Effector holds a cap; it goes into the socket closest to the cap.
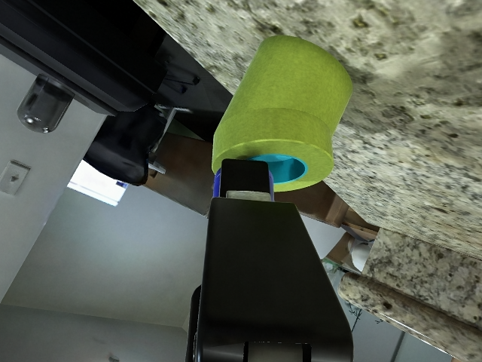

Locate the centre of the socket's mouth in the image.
(271, 170)
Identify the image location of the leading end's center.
(243, 181)
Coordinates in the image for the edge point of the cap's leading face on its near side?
(242, 159)
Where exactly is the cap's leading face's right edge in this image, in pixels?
(273, 180)
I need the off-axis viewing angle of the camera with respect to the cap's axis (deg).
47
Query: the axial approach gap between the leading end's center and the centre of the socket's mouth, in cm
0.80
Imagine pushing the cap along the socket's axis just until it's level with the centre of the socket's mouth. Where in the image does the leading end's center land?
(244, 167)
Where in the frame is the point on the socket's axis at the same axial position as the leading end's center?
(272, 184)
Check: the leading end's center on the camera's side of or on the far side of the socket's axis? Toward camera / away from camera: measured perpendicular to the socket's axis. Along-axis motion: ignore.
camera's side
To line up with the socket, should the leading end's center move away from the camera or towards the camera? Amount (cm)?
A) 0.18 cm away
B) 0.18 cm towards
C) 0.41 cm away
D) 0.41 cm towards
C
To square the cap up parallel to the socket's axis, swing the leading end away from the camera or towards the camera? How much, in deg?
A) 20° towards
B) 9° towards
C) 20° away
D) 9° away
A
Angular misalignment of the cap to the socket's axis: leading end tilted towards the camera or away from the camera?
away
